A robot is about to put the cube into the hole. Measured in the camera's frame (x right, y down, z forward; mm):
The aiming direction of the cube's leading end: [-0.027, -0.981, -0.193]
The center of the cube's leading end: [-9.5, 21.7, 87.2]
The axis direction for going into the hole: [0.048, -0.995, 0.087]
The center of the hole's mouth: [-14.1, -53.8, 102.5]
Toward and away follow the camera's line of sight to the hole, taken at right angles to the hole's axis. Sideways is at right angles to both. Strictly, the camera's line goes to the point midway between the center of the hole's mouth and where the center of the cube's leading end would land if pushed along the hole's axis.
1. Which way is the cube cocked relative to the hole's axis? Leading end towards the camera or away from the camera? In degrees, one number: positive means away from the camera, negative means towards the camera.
-15
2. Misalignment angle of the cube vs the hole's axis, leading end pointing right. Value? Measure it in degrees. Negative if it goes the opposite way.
-6
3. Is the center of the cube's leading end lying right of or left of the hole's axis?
Right
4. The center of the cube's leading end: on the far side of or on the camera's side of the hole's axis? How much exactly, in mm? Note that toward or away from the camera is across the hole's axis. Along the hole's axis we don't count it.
Camera's side, 9.7 mm
